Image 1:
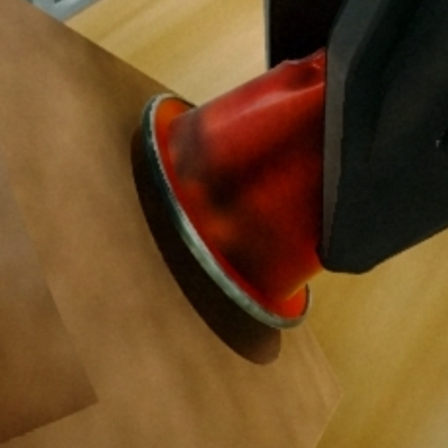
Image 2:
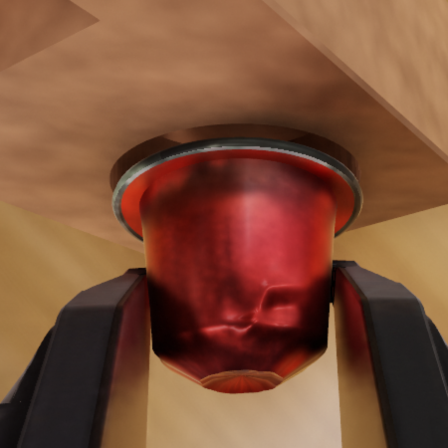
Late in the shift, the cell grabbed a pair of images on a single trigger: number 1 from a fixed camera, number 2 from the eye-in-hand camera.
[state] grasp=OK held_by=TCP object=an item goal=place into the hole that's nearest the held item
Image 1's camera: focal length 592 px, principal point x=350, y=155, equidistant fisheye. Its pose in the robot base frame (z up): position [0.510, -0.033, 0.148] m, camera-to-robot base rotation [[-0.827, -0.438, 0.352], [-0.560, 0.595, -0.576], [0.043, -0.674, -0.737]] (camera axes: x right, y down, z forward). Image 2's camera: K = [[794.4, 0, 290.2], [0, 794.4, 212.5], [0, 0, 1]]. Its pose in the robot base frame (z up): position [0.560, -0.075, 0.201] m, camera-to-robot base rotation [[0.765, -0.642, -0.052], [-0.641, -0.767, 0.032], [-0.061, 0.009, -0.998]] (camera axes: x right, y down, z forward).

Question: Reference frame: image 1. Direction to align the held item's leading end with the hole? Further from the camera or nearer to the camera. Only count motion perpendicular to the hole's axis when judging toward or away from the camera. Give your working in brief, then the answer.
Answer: Image 1: leading end at x=227, y=210, hole at x=212, y=239
Image 2: leading end at x=238, y=202, hole at x=236, y=184
Let g be the gap along the axis, d the offset away from image 1's camera, and s the offset downward in image 1
s ≈ -2.6 mm
In image 1 it looks 3.7 mm out along the axis: 0.95 g + 0.31 d = 3.7
In image 2 it looks 0.3 mm across the axis (right is positive): 0.72 d - 0.69 s = 0.3
Solving: g = 4.6 mm, d = -2.1 mm
Answer: further
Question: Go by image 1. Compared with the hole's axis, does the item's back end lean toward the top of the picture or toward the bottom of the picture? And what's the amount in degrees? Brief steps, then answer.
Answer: Leading end at x=227, y=210
10 mm back along its center line: x=286, y=173
If it were straight, that would be at x=289, y=176
The difference has a component of 4.8 px toward the top of the picture
At about 7.42 px/mm, that's 4.8 / 7.42 = 0.6 mm
Its back end leans asin(0.6 / 10) = 3° that way, so its leading end points toward the bottom of the picture
Answer: 3 degrees up
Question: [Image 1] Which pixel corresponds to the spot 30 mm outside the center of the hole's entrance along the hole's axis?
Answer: x=399, y=139
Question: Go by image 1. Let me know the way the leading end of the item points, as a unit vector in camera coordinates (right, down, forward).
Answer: [-0.84, 0.53, 0.11]
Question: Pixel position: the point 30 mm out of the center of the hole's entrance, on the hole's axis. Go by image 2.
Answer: x=241, y=376
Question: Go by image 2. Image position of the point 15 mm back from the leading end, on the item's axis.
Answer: x=240, y=295
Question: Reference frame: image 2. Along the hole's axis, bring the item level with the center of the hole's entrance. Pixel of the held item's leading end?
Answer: x=238, y=175
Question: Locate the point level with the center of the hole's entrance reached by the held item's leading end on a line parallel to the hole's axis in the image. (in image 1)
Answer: x=199, y=225
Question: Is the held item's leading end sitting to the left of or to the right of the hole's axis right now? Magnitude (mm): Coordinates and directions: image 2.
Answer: 0.3 mm right
